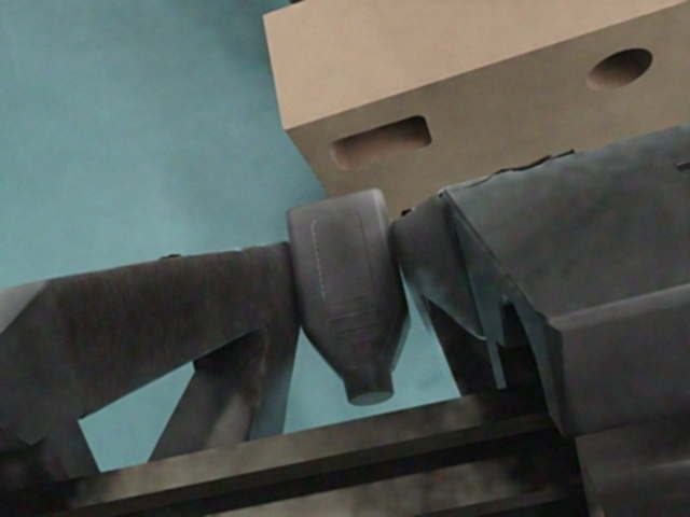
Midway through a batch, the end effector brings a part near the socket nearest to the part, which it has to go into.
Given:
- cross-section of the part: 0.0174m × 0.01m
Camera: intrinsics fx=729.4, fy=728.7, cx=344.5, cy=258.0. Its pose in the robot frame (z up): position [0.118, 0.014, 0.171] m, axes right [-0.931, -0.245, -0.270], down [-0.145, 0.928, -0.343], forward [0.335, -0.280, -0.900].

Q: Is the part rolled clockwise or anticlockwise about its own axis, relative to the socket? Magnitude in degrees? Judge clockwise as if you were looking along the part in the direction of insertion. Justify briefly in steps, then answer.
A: Across its leading end, its midline runs from (289, 220) to (384, 198)
Matched to the socket, that would run from (290, 222) to (383, 195)
So it's rolled about 7° clockwise
Final answer: Clockwise, 7 degrees
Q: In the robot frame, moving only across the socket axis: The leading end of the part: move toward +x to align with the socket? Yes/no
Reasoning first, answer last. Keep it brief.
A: Move to the right ≈ 10.5 mm, along [-0.89, -0.43, -0.15]
Move away from the viewer ≈ 5.7 mm, along [0.14, 0.07, -0.99]
x: 10.5 × -0.89 + 5.7 × 0.14 = -8.5 mm
Final answer: No
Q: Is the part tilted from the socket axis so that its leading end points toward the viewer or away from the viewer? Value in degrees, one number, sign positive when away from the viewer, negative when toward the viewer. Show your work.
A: Leading end at (336, 209)
30 mm back along its center line: (365, 368)
If it were straight, that would be at (368, 371)
The difference has a component of 3.5 px toward the viewer
At about 1.61 px/mm, that's 3.5 / 1.61 = 2.2 mm
Its rear end leans asin(2.2 / 30) = 4° that way, so its leading end points away from the viewer
Final answer: 4
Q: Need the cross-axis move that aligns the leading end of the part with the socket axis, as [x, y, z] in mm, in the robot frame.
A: [-8.6, -4.1, -7.2]
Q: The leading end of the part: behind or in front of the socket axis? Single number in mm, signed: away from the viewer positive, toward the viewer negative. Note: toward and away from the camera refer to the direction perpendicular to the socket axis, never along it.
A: -5.7
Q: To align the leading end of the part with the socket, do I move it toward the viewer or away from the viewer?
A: Away
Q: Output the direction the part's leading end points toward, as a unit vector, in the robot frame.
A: [0.43, -0.90, -0.07]
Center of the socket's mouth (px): (380, 144)
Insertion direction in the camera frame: [-0.18, -0.90, 0.40]
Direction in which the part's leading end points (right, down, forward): [-0.16, -0.87, 0.46]
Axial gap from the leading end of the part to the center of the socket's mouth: 14.7 mm
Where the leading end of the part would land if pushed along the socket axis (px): (322, 140)
